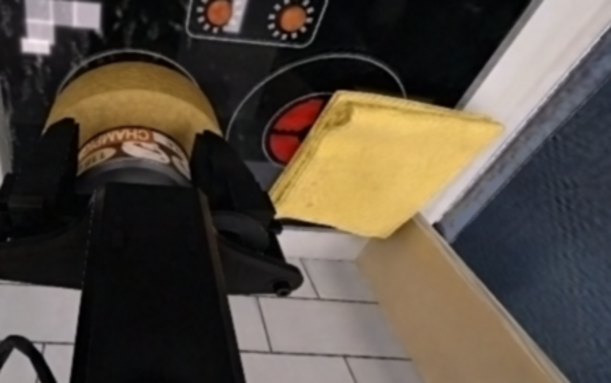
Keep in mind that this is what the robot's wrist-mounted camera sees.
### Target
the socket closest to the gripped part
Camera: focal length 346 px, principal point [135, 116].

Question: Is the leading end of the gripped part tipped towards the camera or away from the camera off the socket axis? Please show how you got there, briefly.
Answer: If it were straight, the gripped part would be seen about 44° from end-on
It's seen about 36° from end-on
Its tail end leans 44 - 36 = 8° towards the camera, so its leading end points away from the camera
Final answer: away

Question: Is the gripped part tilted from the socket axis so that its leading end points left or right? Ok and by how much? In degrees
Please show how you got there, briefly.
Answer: Leading end at [130, 180]
10 mm back along its center line: [131, 192]
If it were straight, that would be at [130, 194]
The difference has a component of 0.2 px right
At about 1.97 px/mm, that's 0.2 / 1.97 = 0.1 mm
Its tail end leans asin(0.1 / 10) = 1° that way, so its leading end points left
Final answer: left, 1 deg

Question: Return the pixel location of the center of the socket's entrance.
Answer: [132, 174]

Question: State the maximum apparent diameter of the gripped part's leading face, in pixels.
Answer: 119 px

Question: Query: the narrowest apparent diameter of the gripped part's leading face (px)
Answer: 97 px

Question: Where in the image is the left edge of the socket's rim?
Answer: [72, 173]

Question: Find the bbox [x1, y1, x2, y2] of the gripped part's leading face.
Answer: [71, 127, 190, 225]

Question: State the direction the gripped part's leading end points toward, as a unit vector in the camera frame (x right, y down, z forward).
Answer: [-0.02, -0.44, 0.90]

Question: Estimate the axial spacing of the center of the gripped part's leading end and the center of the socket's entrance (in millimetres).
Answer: 5.8 mm

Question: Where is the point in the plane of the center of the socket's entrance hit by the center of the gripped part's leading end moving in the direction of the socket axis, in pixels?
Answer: [131, 172]
